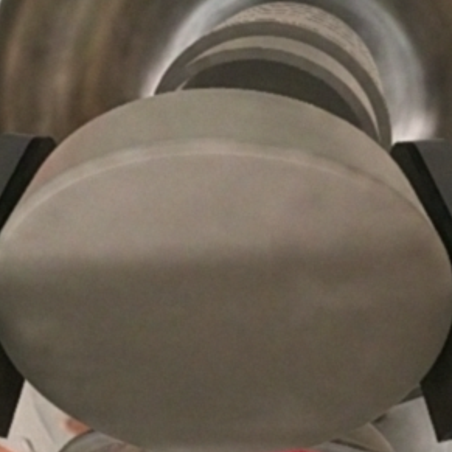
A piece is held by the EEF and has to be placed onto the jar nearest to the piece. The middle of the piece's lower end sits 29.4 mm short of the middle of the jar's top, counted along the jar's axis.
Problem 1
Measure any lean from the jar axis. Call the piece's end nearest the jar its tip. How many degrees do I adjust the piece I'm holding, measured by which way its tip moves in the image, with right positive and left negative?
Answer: 13°
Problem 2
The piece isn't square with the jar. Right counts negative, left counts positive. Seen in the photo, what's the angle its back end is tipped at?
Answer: -13°
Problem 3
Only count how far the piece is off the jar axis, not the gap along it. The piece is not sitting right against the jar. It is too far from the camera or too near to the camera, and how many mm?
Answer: Too far from the camera, by 2 mm.
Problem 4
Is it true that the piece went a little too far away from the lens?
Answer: Yes
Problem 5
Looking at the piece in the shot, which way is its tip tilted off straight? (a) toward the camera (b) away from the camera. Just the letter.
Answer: a
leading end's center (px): (221, 277)
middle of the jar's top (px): (256, 170)
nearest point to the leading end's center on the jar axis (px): (218, 265)
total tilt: 13°
